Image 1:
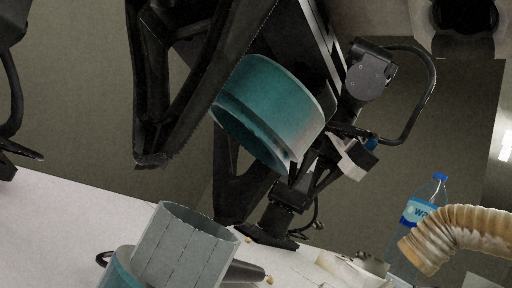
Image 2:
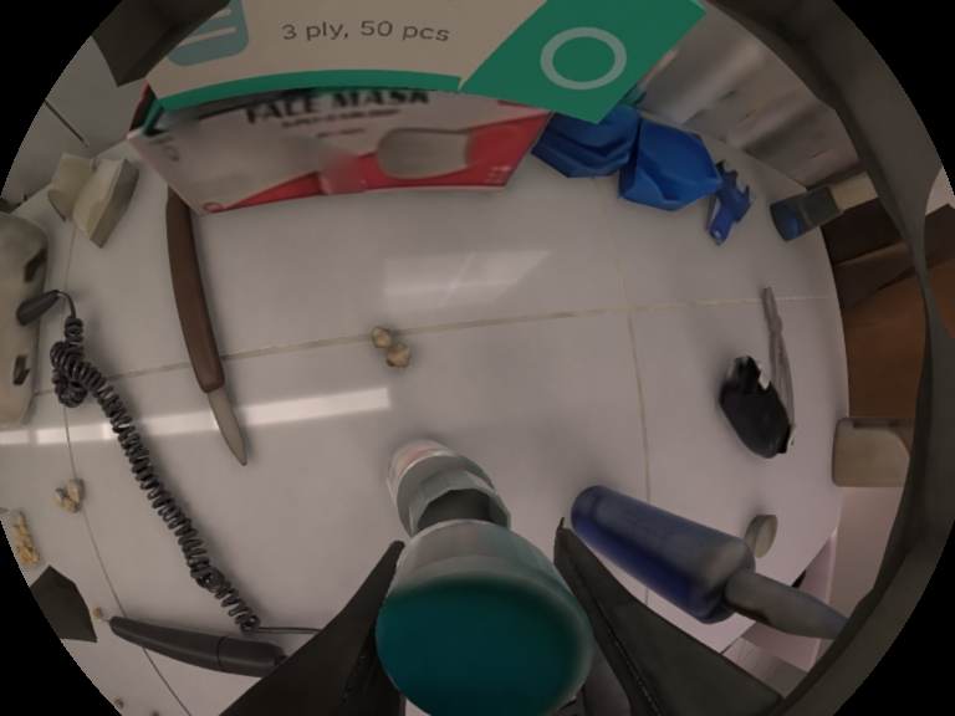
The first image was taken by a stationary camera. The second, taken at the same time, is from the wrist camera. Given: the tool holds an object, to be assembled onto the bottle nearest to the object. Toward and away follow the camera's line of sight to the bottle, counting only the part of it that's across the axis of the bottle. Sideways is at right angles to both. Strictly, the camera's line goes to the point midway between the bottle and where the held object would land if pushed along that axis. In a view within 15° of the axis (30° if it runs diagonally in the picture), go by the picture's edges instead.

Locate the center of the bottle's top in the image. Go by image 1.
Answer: (200, 221)
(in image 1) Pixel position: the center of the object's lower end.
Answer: (242, 136)
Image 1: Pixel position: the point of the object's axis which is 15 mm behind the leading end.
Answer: (269, 108)
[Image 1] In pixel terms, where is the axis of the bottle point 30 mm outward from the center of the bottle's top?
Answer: (241, 143)
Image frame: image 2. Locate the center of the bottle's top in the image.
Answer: (463, 531)
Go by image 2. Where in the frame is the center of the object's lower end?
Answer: (478, 604)
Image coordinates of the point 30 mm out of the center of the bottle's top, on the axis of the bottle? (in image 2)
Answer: (490, 580)
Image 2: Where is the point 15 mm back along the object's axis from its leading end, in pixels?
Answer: (476, 641)
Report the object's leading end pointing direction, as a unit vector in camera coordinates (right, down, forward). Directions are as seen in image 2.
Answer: [0.03, 0.19, 0.98]
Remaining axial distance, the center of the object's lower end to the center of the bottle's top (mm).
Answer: 32.9 mm
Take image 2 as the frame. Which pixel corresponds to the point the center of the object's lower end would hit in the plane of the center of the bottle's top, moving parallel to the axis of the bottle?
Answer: (452, 545)
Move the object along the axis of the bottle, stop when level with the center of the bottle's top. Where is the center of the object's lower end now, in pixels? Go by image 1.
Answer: (200, 218)
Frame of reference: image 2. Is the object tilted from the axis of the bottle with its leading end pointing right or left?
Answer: Right
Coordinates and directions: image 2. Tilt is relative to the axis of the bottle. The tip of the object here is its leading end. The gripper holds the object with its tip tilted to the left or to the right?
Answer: The tip is tilted to the right.
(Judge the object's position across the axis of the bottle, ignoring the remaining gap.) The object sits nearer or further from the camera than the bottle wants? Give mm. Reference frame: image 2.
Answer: Further, 3.0 mm.
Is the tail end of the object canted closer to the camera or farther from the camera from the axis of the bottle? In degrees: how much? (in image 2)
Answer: 11° closer
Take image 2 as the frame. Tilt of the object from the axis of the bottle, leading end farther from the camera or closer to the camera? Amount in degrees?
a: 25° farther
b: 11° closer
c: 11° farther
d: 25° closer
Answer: c
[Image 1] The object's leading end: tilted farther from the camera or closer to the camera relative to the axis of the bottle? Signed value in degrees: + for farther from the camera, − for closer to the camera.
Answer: -6
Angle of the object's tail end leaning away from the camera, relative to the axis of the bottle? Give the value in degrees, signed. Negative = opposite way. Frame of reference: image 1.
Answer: 6
